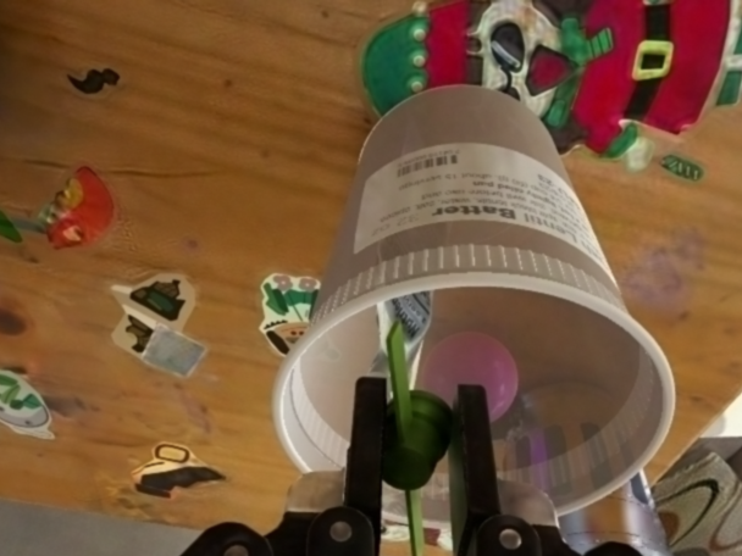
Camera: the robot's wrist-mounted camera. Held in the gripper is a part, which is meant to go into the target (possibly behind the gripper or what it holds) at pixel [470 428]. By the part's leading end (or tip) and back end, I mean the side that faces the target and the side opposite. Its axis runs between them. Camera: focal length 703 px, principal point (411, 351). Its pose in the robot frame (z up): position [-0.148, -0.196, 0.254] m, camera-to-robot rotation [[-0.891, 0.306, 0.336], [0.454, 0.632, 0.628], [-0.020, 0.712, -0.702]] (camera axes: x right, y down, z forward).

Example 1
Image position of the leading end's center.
(419, 419)
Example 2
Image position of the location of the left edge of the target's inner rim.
(284, 431)
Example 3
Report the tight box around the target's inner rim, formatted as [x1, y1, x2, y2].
[281, 287, 663, 525]
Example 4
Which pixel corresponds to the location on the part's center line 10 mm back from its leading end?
(411, 443)
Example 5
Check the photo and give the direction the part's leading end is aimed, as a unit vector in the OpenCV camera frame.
[0.19, -0.48, 0.85]
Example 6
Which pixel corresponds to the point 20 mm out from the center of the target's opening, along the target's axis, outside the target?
(473, 485)
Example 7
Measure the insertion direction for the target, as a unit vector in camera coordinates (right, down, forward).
[0.02, -0.71, 0.70]
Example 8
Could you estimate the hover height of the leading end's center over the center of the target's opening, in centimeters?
1.98
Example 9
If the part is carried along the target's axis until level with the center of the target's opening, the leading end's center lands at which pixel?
(420, 362)
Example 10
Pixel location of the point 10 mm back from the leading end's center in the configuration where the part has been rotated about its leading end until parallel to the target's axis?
(419, 452)
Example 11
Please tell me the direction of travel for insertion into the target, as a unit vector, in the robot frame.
[0.00, 0.00, -1.00]
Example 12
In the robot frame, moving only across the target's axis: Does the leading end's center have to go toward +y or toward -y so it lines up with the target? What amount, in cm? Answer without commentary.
3.18 cm +y
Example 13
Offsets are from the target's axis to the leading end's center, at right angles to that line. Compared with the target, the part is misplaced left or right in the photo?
Left
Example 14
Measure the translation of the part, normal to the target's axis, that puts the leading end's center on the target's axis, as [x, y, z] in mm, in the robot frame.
[-0.7, 31.8, 0.0]
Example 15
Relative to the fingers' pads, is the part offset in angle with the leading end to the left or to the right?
Right
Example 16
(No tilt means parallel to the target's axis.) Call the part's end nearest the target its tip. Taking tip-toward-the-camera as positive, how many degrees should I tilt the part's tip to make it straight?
16 degrees
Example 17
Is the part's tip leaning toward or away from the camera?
It's leaning away from the camera.
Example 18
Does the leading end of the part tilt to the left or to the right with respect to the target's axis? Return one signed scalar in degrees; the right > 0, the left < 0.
9
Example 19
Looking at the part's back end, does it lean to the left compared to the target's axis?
Yes
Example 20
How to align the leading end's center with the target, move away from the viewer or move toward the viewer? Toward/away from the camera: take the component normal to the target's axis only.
Away
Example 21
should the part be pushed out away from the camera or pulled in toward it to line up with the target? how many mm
pushed out away from the camera, 28.7 mm
